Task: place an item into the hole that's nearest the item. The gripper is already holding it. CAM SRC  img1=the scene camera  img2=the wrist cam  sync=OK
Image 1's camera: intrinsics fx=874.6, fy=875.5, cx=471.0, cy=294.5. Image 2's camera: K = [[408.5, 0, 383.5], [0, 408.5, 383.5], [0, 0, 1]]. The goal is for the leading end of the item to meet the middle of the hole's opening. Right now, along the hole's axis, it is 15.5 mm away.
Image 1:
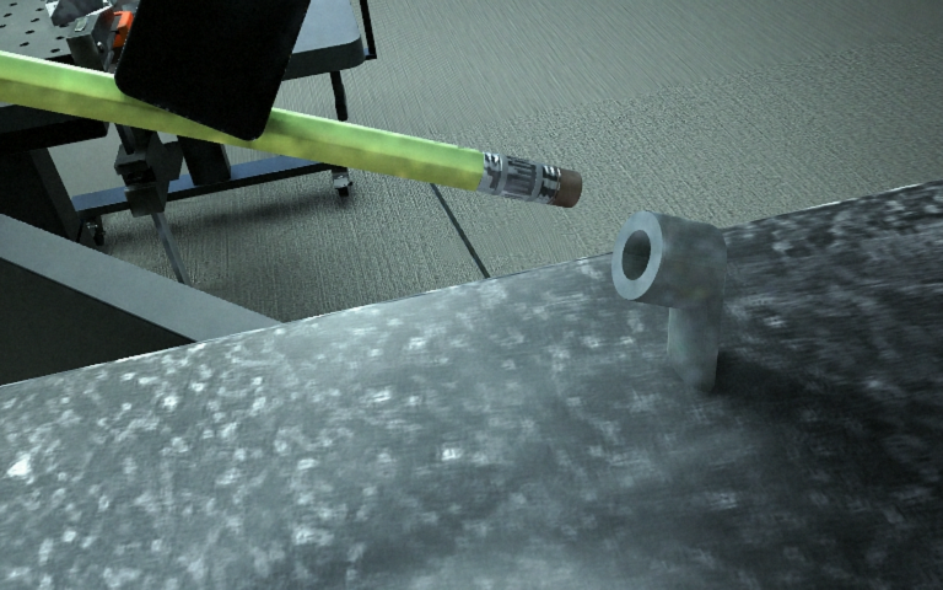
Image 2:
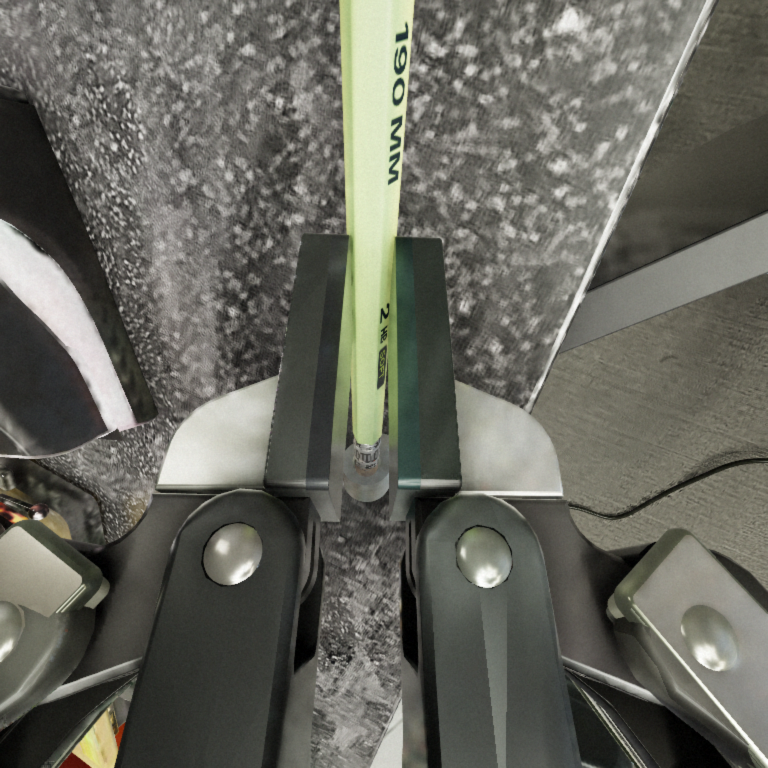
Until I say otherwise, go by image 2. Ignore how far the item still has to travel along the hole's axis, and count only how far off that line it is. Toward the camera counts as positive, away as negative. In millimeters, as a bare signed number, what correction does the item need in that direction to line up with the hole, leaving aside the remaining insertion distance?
-9.5
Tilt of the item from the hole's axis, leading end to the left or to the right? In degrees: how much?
1° left
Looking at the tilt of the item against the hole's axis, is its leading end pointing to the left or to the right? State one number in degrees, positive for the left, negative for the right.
1
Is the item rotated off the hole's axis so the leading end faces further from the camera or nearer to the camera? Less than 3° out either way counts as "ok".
ok
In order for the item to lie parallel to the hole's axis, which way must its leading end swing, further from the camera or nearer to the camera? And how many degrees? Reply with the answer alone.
1° further
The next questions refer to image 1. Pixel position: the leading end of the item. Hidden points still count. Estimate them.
x=574, y=190
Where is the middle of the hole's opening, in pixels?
x=635, y=255
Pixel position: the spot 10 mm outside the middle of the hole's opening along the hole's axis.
x=590, y=246
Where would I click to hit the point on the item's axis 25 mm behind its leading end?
x=446, y=164
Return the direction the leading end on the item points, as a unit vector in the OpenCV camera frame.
[0.93, 0.13, 0.35]
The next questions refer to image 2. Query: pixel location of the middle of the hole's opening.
x=366, y=461
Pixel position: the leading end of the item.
x=366, y=467
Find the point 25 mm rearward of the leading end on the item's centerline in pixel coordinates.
x=367, y=421
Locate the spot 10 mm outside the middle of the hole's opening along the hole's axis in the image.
x=366, y=447
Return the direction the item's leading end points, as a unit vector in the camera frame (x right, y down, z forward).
[-0.04, 0.62, 0.78]
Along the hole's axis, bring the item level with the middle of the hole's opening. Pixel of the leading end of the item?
x=367, y=487
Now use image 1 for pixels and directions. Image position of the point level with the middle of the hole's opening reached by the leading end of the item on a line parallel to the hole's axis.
x=646, y=205
